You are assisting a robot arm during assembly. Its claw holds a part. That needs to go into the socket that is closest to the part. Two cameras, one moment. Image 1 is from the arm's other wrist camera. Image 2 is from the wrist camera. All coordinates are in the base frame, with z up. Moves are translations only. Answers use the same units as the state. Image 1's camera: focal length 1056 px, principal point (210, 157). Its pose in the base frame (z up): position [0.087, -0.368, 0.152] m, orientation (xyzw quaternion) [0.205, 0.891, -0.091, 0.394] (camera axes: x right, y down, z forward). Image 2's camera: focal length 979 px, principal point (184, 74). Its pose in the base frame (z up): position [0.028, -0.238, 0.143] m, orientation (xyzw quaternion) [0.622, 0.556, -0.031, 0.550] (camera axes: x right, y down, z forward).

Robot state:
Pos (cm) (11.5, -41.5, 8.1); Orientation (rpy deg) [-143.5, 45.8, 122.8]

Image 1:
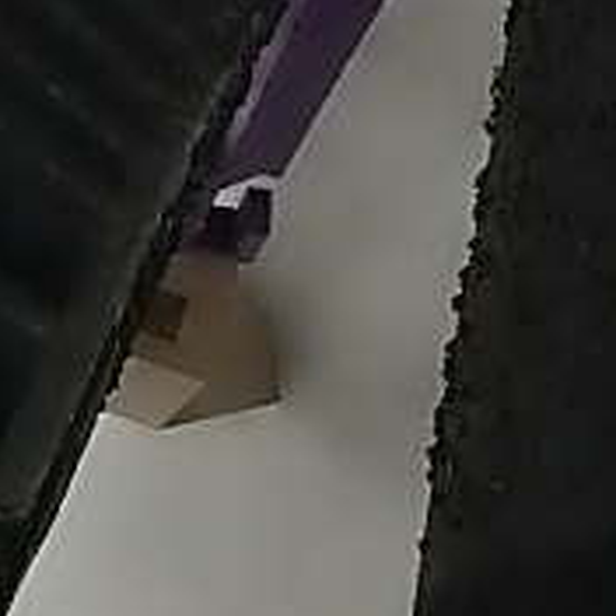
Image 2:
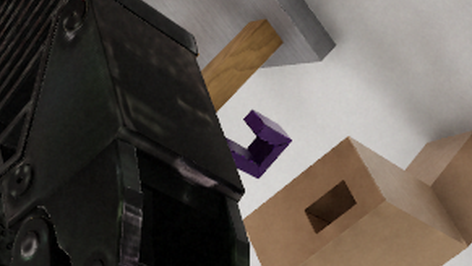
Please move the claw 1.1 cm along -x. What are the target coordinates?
(10.4, -41.5, 8.1)
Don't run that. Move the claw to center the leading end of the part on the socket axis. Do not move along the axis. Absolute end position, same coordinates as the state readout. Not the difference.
(11.8, -41.4, 8.6)
